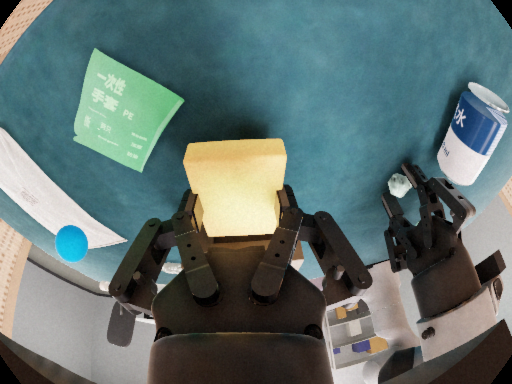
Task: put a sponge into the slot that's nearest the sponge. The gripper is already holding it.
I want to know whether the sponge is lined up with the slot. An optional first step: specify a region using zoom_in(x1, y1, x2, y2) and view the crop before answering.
zoom_in(170, 120, 320, 270)
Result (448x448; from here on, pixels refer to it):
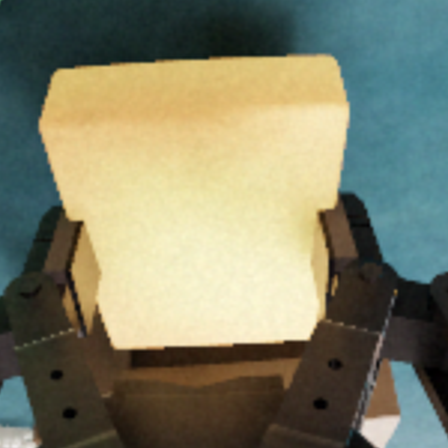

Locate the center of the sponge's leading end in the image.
x=212, y=320

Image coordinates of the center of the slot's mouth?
x=213, y=333

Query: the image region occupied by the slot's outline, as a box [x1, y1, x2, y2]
[113, 297, 317, 369]

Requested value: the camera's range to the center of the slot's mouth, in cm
22.5 cm

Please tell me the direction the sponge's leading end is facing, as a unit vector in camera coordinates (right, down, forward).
[0.01, 0.64, 0.77]

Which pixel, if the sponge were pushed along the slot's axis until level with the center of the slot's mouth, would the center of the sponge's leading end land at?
x=215, y=339

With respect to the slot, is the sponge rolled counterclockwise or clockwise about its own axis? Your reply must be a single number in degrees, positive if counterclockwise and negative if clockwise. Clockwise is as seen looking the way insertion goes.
-1.4

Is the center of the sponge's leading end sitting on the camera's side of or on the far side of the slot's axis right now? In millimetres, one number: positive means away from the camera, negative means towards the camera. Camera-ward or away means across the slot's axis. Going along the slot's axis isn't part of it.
-2

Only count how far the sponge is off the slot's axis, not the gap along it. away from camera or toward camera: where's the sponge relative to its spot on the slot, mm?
toward camera, 2 mm

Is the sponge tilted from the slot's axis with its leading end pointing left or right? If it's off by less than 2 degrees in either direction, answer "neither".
neither
